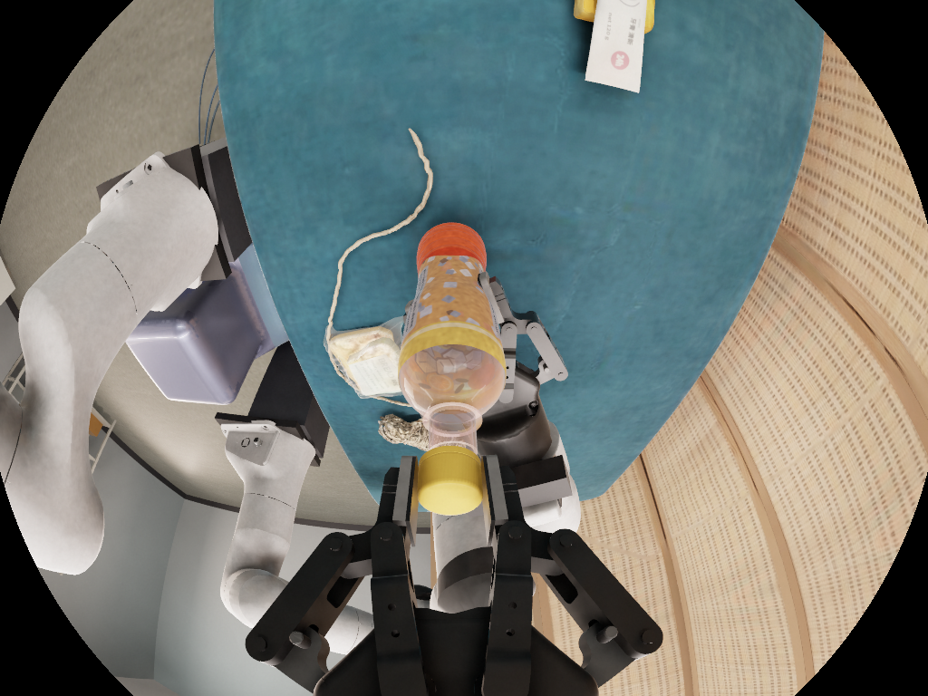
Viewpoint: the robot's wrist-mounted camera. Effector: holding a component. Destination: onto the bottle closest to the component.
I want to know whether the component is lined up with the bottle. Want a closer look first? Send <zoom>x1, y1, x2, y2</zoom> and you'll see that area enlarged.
<zoom>380, 410, 500, 530</zoom>
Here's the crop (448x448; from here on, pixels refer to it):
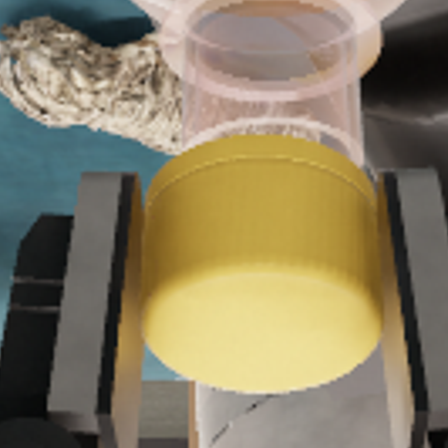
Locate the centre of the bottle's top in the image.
(272, 162)
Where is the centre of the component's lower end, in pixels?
(260, 210)
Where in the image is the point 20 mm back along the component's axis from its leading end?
(261, 334)
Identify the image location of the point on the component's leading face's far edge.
(262, 278)
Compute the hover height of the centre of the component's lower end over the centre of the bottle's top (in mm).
9 mm
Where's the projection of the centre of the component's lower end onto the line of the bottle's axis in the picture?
(273, 218)
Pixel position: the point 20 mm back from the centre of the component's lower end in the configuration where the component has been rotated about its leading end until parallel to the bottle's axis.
(264, 351)
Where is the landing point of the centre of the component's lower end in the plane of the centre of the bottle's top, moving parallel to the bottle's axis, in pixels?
(259, 153)
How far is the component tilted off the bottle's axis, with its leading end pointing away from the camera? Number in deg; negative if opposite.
14
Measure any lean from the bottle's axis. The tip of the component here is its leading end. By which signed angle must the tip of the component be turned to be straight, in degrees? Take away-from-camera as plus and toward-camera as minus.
-14°
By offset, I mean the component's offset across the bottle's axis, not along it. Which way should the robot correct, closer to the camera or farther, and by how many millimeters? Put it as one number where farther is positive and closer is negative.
+3 mm
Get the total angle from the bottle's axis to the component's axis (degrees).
14°
